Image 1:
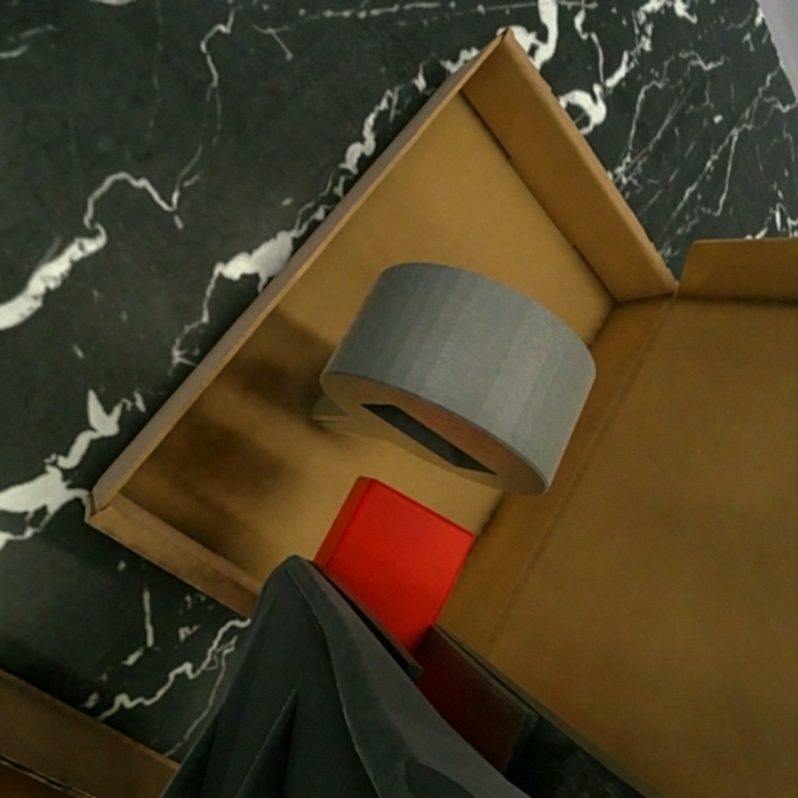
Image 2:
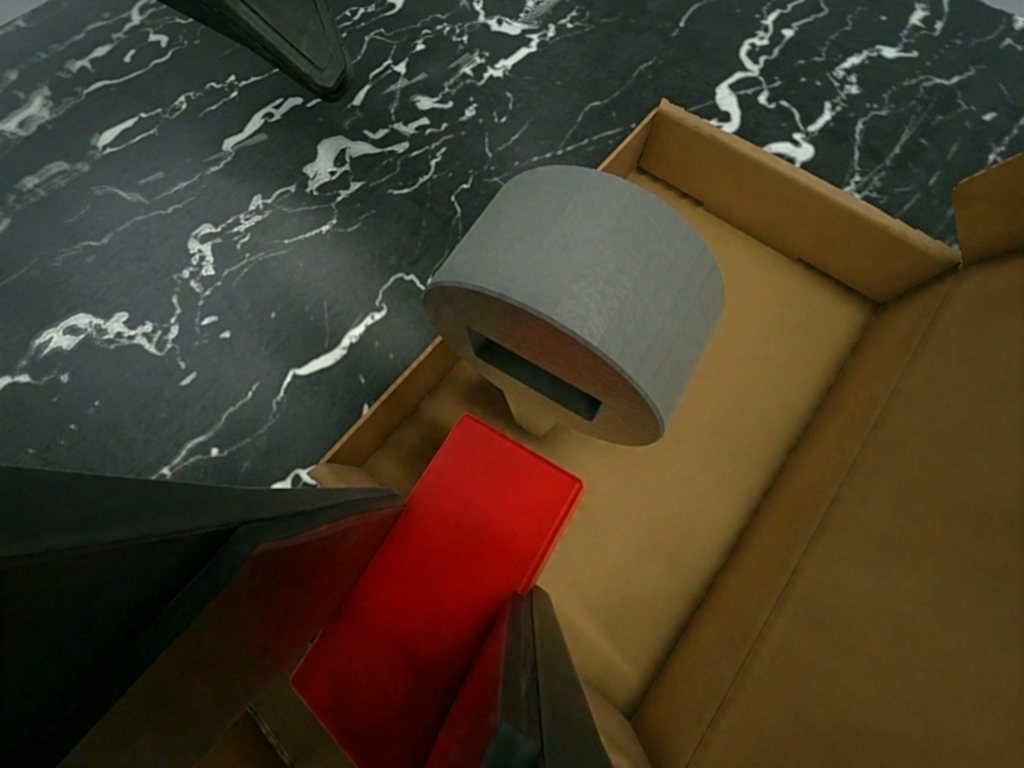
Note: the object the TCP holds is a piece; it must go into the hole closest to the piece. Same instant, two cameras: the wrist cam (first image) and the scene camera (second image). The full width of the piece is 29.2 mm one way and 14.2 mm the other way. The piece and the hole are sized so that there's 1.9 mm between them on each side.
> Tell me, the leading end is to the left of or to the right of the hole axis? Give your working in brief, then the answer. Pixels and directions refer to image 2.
Leading end at (526, 449), hole at (532, 377)
Gap along the axis ≈ 14.1 mm
Pushed straight in, it lands at (558, 396)
Its miss has a component of 32.3 px to the right
Scale that way ≈ 4.47 px/mm
Offset = 32.3 / 4.47 = 7.2 mm
Answer: right
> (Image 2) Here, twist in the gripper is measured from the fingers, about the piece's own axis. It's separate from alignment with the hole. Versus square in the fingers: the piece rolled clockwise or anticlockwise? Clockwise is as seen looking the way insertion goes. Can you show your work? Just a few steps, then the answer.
Across its leading end, its midline runs from (473, 418) to (586, 485)
Square in the fingers, that would run from (470, 415) to (585, 486)
So it's rolled about 12° anticlockwise
Answer: anticlockwise
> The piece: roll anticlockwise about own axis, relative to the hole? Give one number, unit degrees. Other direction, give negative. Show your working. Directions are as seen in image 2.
Across its leading end, its midline runs from (473, 418) to (586, 485)
Matched to the hole, that would run from (470, 415) to (585, 486)
So it's rolled about 12° anticlockwise
Answer: +12
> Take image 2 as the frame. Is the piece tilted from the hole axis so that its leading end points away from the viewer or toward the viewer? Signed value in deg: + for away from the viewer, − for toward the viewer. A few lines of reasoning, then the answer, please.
If it were straight, the piece would be seen about 84° from end-on
It's seen about 85° from end-on
Its rear end leans 85 - 84 = 1° away from the viewer, so its leading end points toward the viewer
Answer: -1
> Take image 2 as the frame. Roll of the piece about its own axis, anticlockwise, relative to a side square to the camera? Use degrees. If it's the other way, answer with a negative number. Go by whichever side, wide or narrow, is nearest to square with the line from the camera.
+15
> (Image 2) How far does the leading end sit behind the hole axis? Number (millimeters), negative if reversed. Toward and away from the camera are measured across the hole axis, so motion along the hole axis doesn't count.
+2.5
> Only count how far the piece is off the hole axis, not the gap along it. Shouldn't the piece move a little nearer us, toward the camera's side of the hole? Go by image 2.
Yes
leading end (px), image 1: (416, 503)
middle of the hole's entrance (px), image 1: (428, 439)
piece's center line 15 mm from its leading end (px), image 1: (387, 561)
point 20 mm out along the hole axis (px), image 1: (390, 516)
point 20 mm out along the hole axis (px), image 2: (483, 455)
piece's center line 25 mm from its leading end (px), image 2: (462, 556)
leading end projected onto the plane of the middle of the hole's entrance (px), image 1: (441, 451)
